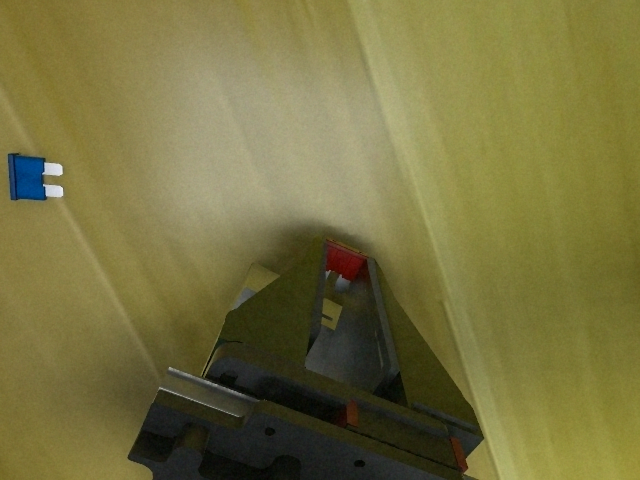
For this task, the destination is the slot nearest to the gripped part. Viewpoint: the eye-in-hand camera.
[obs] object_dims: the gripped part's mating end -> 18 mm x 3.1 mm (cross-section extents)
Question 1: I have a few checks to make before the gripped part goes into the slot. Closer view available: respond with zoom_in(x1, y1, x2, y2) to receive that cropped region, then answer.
zoom_in(250, 210, 390, 350)
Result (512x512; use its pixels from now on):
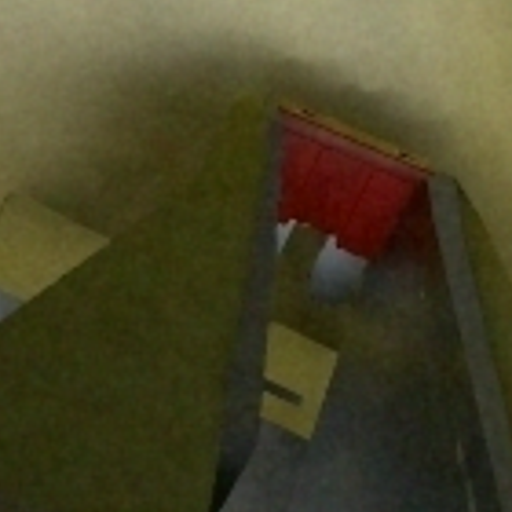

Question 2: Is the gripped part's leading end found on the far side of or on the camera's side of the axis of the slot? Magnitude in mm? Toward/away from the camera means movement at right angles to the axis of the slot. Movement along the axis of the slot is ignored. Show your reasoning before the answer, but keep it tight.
Leading end at [284, 286], slot at [235, 369]
Gap along the axis ≈ 12.2 mm
Pushed straight in, it lands at [232, 373]
Its miss has a component of 5.2 px towards the camera
Scale that way ≈ 3.08 px/mm
Offset = 5.2 / 3.08 = 1.7 mm
=> 1.7 mm to the camera's side

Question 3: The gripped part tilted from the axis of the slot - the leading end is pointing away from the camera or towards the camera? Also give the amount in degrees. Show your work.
Leading end at [284, 286]
10 mm back along its center line: [321, 209]
If it were straight, that would be at [328, 212]
The difference has a component of 0.4 px towards the camera
At about 2.15 px/mm, that's 0.4 / 2.15 = 0.2 mm
Its tail end leans asin(0.2 / 10) = 1° that way, so its leading end points away from the camera
=> 1° away

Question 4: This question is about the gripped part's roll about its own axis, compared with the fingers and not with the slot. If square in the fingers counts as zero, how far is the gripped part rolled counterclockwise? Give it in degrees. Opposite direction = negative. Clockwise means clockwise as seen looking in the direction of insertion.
-3

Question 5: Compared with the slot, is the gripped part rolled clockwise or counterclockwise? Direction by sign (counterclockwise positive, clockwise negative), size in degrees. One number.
-2

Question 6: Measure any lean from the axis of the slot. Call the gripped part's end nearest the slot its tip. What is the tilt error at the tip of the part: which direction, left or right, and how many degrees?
Right, 5°

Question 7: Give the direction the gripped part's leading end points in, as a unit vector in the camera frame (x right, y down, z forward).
[-0.41, 0.89, 0.22]

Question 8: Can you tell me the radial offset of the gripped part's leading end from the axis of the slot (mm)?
1.7
